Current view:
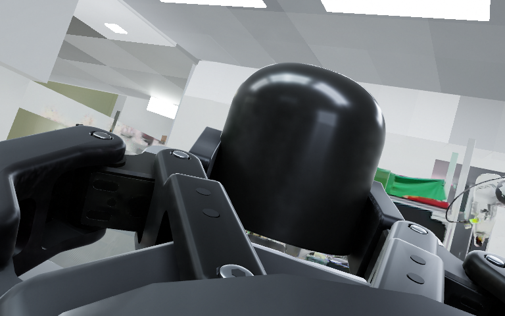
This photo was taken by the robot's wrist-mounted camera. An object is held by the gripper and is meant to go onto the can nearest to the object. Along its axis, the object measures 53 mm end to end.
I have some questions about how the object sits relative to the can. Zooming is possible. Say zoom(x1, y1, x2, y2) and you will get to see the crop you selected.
zoom(200, 70, 430, 300)
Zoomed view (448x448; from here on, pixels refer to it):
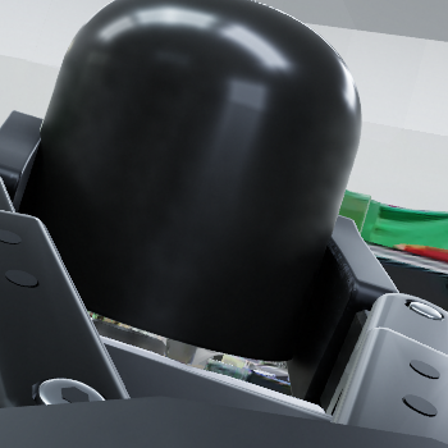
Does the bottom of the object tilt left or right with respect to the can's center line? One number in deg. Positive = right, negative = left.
-1
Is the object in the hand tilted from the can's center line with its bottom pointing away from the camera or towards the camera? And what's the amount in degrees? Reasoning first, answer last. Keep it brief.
If it were straight, the object would be seen about 90° from end-on
It's seen about 82° from end-on
Its upper end leans 90 - 82 = 8° towards the camera, so its bottom points away from the camera
Answer: away, 8°
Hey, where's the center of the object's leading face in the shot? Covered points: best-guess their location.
[144, 304]
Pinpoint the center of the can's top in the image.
[120, 327]
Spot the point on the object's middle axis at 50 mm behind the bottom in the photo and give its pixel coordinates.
[233, 26]
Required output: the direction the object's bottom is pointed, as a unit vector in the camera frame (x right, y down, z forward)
[-0.30, 0.95, 0.01]
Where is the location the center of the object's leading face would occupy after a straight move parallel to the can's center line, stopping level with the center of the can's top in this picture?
[135, 332]
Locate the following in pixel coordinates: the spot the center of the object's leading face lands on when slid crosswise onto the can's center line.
[129, 299]
